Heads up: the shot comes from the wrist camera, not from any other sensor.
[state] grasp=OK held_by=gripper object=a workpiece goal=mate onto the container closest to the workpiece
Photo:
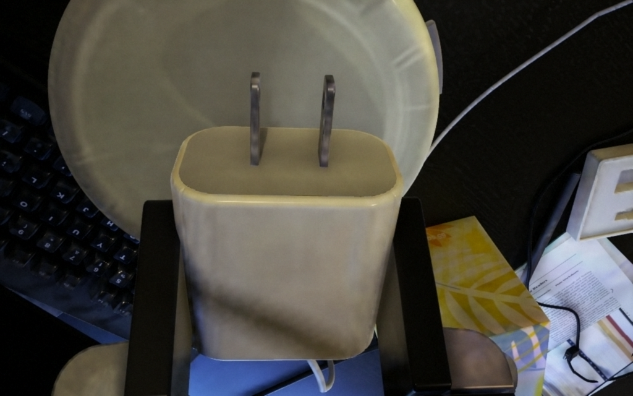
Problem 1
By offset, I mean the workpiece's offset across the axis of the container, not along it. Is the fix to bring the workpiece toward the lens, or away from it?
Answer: Toward the lens, 6.0 mm.
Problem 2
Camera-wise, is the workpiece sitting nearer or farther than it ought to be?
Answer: farther
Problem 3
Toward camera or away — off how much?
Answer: 6.0 mm away from the camera.
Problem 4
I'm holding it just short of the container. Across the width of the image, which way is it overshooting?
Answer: To the right.
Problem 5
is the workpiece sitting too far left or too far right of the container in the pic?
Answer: too far right
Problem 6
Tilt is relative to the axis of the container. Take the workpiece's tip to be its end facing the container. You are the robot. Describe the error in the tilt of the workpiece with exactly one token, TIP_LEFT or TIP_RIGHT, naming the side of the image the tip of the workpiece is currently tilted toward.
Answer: TIP_RIGHT
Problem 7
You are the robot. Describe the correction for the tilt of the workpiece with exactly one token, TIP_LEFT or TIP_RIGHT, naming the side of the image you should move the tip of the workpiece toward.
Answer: TIP_LEFT
